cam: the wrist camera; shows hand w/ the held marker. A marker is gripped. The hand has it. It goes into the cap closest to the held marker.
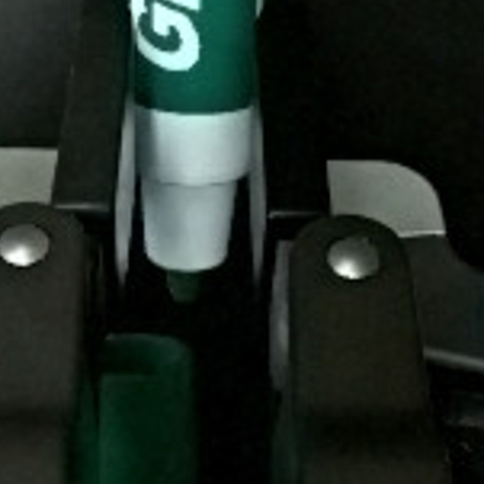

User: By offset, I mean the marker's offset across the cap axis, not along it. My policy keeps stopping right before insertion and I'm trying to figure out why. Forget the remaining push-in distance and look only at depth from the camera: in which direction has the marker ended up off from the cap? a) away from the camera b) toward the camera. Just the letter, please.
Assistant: a

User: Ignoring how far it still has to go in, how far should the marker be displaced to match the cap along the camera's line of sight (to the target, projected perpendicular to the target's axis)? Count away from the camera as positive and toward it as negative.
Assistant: -3 mm

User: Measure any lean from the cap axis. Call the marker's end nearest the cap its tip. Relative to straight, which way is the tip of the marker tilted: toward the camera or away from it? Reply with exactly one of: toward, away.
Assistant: away

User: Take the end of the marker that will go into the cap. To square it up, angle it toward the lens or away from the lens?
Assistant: Toward the lens

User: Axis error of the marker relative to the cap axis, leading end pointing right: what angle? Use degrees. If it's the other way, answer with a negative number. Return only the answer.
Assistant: -4

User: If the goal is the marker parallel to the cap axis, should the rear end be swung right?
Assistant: No

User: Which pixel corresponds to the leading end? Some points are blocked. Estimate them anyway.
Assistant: (184,298)

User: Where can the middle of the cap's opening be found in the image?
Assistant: (133,354)

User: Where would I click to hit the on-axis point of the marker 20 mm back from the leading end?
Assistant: (189,169)

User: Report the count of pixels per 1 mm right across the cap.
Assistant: 7.3

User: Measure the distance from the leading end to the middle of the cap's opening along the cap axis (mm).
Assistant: 7

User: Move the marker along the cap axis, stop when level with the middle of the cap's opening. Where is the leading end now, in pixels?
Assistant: (187,342)

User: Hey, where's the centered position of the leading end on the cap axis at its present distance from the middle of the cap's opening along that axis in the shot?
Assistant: (130,309)
